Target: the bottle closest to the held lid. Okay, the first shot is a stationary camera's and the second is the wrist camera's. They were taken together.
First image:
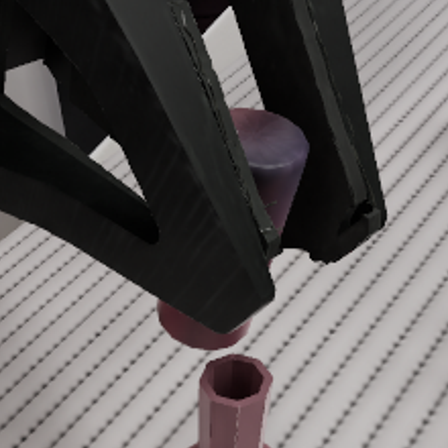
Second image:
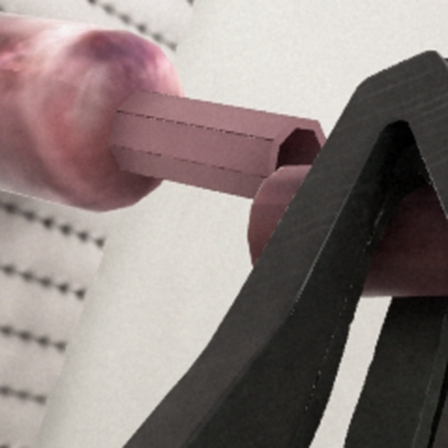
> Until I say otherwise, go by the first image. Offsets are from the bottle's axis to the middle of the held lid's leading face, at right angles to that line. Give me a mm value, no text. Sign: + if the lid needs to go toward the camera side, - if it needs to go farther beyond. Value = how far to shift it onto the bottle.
9.0
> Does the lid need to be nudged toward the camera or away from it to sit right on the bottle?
Toward it
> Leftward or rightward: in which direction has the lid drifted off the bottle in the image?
Leftward
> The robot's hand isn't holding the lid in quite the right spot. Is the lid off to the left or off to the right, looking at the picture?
It's off to the left.
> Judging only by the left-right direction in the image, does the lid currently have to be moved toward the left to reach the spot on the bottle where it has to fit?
No
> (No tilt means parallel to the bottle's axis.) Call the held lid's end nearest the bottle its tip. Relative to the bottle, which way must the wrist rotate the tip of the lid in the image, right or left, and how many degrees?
Right, 11 degrees
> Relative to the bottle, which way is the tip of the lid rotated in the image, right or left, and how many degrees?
Left, 11 degrees
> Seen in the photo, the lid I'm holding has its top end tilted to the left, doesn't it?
No
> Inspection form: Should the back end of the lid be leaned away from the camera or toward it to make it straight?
The back end should be leaned 3° away from the camera.
